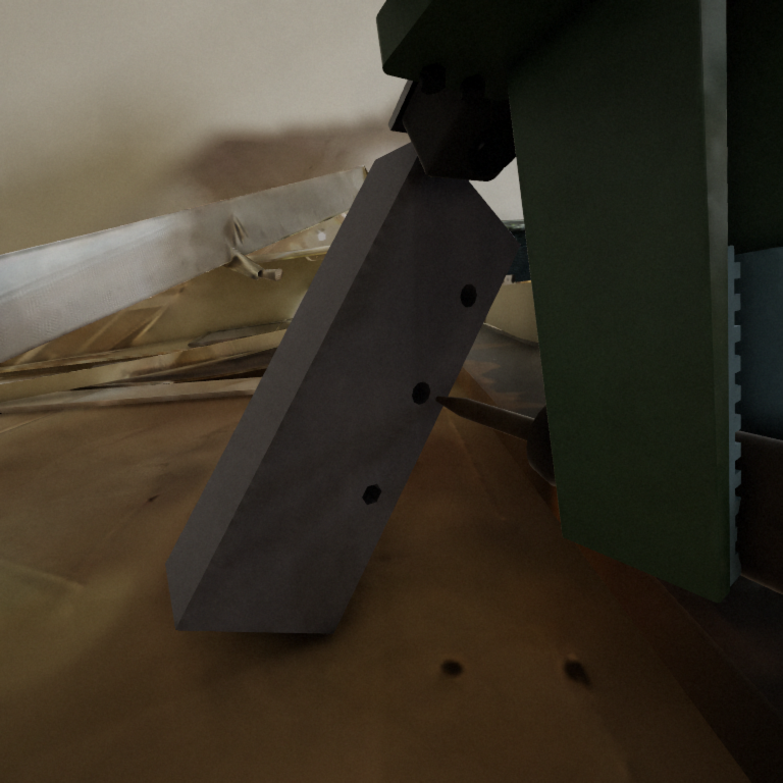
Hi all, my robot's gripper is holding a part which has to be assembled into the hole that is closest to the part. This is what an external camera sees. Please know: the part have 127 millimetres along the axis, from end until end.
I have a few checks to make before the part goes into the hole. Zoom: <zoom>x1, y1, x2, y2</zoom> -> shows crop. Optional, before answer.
<zoom>410, 340, 520, 450</zoom>
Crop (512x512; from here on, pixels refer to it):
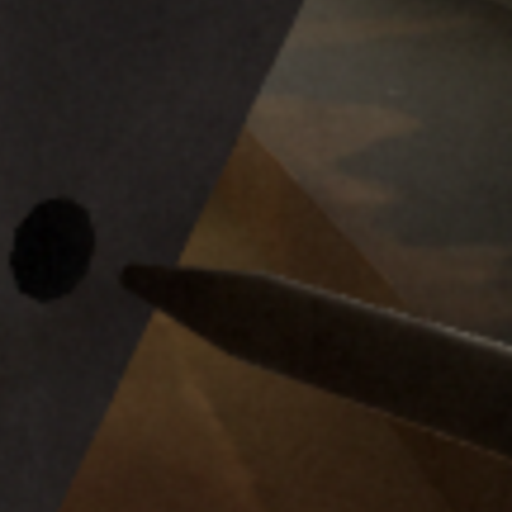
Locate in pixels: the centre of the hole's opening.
[53, 249]
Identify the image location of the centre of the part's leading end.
[130, 276]
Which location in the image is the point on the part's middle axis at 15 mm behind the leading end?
[288, 330]
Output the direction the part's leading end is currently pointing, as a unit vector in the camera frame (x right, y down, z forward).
[-0.55, -0.21, 0.81]
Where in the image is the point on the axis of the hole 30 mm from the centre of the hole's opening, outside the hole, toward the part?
[401, 372]
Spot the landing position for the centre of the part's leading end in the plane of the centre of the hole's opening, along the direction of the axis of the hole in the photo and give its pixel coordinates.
[119, 272]
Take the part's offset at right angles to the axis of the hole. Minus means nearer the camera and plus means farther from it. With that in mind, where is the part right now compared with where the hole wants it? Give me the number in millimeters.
+6.4 mm
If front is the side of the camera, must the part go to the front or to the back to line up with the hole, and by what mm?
To the front, 6.4 mm.
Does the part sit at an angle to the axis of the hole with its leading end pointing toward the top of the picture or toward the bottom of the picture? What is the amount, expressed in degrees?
0 degrees
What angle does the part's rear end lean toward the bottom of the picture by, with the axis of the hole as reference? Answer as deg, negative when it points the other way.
0
